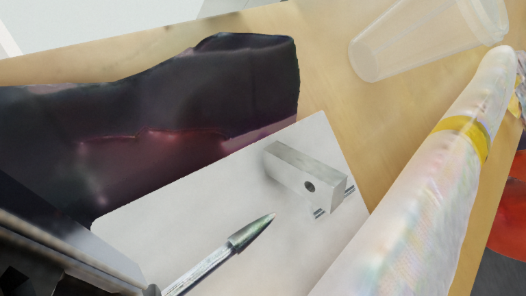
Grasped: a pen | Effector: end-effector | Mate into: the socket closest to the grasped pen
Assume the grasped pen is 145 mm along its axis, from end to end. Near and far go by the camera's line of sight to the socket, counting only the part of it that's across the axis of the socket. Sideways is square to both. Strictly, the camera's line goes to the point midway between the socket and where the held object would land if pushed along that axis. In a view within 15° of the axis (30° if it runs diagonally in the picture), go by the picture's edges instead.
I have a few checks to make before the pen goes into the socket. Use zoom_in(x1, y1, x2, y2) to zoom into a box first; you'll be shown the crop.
zoom_in(210, 166, 340, 296)
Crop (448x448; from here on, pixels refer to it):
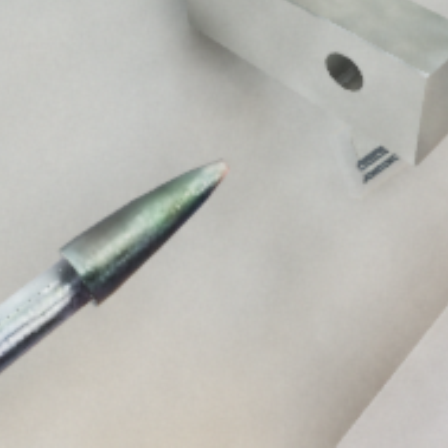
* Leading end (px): (225, 164)
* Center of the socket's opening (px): (344, 71)
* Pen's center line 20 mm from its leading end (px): (127, 241)
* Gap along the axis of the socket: 29.9 mm
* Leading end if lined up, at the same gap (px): (230, 167)
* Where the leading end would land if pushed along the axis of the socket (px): (338, 69)
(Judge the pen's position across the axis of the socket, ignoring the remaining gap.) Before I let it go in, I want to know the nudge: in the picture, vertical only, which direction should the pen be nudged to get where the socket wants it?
Down
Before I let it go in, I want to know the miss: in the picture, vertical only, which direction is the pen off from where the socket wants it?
Up
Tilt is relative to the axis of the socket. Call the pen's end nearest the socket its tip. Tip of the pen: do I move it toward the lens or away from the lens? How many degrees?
Away from the lens, 7.7°
